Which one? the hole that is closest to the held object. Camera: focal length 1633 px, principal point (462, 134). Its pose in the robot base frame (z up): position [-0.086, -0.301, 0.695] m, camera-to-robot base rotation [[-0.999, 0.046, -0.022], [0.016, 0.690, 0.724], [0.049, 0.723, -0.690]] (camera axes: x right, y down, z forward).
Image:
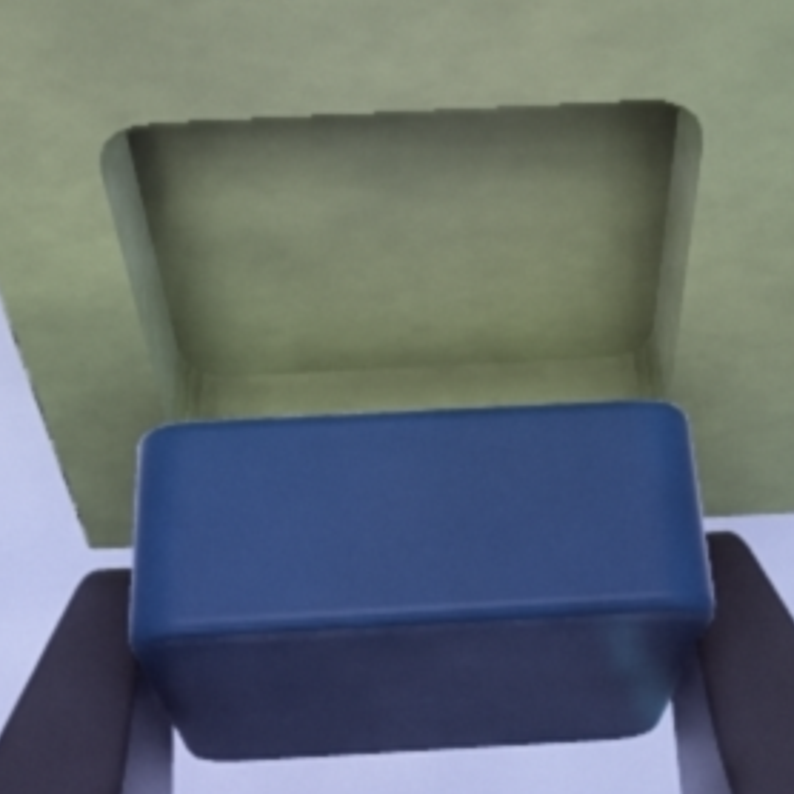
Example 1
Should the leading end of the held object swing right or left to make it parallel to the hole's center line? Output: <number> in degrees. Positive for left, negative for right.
-1
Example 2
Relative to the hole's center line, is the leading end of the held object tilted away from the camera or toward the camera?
Toward
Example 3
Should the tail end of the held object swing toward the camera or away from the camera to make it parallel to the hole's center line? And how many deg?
Toward, 11°
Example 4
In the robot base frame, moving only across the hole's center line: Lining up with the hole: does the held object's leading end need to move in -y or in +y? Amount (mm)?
-y, 12 mm
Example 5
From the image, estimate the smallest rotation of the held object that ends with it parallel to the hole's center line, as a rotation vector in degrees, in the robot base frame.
[11, 0, 0]
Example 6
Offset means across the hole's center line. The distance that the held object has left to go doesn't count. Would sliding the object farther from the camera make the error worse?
Yes
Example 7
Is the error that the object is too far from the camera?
Yes
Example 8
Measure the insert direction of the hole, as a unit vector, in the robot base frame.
[0.00, 0.00, -1.00]
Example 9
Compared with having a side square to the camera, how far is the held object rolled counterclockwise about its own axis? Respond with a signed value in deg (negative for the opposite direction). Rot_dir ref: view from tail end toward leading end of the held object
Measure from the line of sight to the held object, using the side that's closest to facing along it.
-1
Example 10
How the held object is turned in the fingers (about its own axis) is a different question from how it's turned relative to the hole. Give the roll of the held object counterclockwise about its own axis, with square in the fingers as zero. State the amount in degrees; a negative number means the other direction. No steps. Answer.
-1
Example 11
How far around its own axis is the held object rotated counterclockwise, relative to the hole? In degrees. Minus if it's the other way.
-1
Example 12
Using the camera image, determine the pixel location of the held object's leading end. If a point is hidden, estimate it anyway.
(416, 504)
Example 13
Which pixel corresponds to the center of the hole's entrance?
(412, 302)
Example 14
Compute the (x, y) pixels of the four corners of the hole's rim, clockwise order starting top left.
(88, 125), (709, 97), (664, 439), (177, 464)
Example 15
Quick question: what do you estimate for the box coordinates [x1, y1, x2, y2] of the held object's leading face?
[129, 393, 695, 592]
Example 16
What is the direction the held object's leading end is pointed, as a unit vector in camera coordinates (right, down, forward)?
[-0.06, -0.84, 0.54]
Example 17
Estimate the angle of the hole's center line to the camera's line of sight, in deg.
52°
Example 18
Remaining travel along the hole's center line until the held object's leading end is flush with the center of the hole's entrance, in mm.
7 mm
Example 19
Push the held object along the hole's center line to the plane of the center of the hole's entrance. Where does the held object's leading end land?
(413, 413)
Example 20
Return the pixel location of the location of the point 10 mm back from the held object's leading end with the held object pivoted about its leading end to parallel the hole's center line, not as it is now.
(421, 650)
